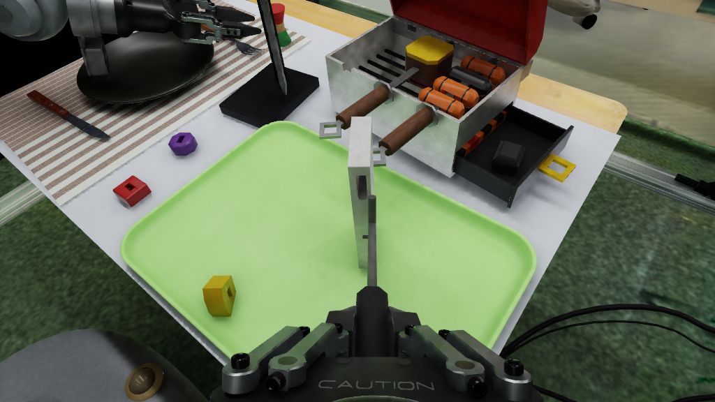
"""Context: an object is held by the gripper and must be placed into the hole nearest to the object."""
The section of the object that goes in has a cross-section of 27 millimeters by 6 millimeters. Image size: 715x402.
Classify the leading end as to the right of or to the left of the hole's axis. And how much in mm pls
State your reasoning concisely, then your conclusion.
Leading end at (372, 210), hole at (361, 188)
Gap along the axis ≈ 14.3 mm
Pushed straight in, it lands at (372, 196)
Its miss has a component of 11.0 px right
Scale that way ≈ 1.28 px/mm
Offset = 11.0 / 1.28 = 8.6 mm
Final answer: 8.6 mm right

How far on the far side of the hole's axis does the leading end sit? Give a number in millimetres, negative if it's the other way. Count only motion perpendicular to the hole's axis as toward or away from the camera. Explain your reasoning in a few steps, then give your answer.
Leading end at (372, 210), hole at (361, 188)
Gap along the axis ≈ 14.3 mm
Pushed straight in, it lands at (372, 196)
Its miss has a component of 7.8 px to the far side
Scale that way ≈ 0.83 px/mm
Offset = 7.8 / 0.83 = 9.4 mm
Final answer: +9.4

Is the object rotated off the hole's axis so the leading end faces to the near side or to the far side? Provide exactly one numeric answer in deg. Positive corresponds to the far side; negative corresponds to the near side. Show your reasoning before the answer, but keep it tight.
If it were straight, the object would be seen about 52° from end-on
It's seen about 28° from end-on
Its rear end leans 52 - 28 = 24° to the near side, so its leading end points to the far side
Final answer: +24

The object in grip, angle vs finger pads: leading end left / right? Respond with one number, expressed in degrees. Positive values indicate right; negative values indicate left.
0

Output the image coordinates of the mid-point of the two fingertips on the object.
(372, 311)

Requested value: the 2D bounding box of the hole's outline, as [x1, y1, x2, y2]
[355, 175, 367, 199]

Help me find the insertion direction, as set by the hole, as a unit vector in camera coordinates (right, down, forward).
[0.04, -0.77, 0.63]

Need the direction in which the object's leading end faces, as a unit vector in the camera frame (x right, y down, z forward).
[0.03, -0.44, 0.90]

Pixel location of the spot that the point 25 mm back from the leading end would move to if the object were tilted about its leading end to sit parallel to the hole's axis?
(371, 237)

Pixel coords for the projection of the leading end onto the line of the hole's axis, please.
(361, 202)
